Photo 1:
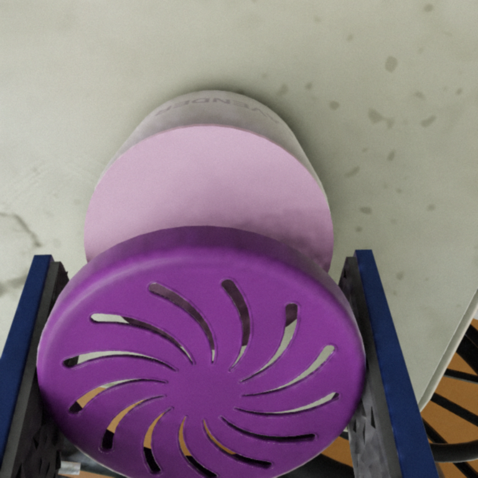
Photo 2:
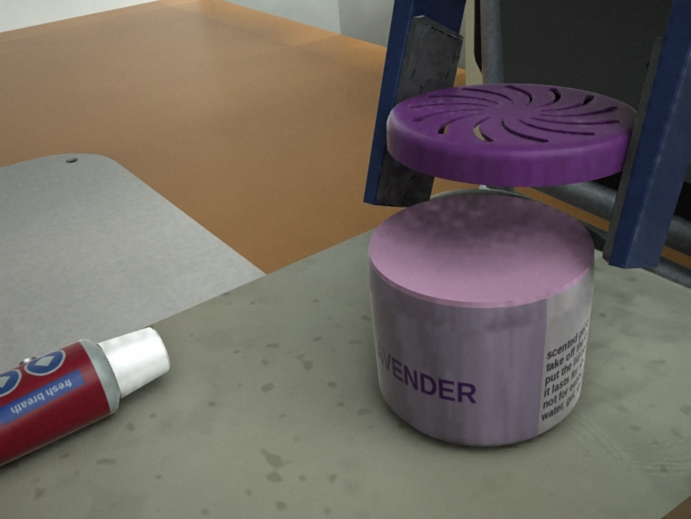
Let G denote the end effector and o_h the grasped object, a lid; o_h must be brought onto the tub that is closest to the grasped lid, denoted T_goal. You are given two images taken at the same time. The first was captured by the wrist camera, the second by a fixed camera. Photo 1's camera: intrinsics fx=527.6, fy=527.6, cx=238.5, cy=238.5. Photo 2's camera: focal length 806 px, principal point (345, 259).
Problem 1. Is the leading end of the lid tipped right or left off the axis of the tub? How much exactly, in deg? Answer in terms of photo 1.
1 degree left
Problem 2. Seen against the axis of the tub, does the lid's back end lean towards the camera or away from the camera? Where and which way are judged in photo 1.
Away
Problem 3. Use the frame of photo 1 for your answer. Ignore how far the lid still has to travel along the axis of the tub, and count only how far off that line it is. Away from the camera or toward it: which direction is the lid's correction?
Toward the camera.
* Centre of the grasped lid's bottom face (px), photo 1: (204, 361)
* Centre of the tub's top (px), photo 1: (209, 249)
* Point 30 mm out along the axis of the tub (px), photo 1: (203, 326)
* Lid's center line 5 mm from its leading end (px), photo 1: (203, 379)
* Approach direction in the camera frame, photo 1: [-0.02, -0.43, 0.90]
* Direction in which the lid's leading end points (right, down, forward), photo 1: [-0.03, -0.50, 0.86]
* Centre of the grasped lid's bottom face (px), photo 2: (510, 143)
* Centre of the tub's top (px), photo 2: (478, 242)
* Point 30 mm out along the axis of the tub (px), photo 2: (479, 131)
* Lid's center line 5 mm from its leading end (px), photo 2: (511, 124)
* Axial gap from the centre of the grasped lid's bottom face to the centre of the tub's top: 22.0 mm
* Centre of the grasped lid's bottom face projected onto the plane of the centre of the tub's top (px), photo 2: (508, 220)
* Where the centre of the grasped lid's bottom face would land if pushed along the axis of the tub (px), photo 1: (208, 302)
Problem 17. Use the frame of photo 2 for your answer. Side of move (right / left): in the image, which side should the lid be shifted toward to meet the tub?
Left
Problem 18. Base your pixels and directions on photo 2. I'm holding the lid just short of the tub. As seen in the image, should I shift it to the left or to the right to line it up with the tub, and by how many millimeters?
To the left, 7.4 mm
